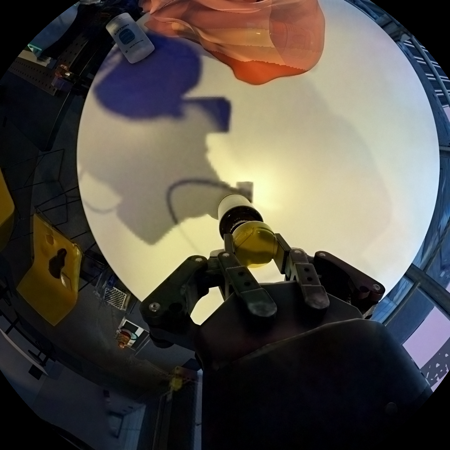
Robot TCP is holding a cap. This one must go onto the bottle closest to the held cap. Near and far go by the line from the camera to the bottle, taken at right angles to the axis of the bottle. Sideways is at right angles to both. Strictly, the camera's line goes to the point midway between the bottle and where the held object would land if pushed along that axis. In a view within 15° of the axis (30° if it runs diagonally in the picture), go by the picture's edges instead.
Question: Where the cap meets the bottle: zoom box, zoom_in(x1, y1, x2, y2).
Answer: zoom_in(200, 190, 300, 290)
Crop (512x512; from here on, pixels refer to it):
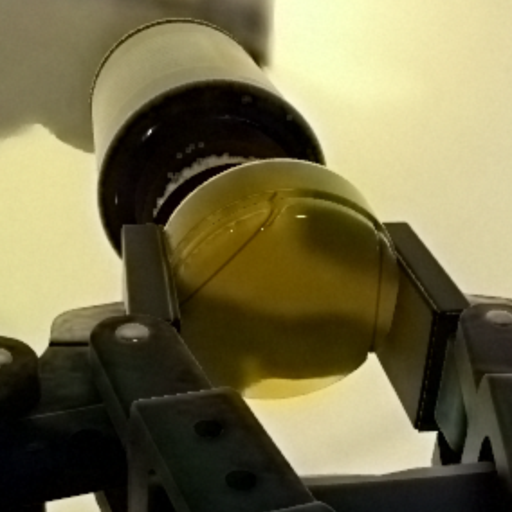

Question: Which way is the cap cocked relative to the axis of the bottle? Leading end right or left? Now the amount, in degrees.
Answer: 3° right
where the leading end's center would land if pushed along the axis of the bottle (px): (259, 235)
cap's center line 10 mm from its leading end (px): (280, 292)

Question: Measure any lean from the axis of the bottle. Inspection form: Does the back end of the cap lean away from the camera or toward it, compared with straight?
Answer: The back end leans 9° away from the camera.

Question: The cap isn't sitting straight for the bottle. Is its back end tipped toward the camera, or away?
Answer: Away
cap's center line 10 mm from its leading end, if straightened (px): (280, 284)
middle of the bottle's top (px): (235, 246)
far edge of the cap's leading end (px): (301, 338)
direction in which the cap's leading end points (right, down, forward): [-0.05, -0.49, 0.87]
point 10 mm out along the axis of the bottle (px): (244, 269)
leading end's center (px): (269, 259)
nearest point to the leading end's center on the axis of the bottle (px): (245, 270)
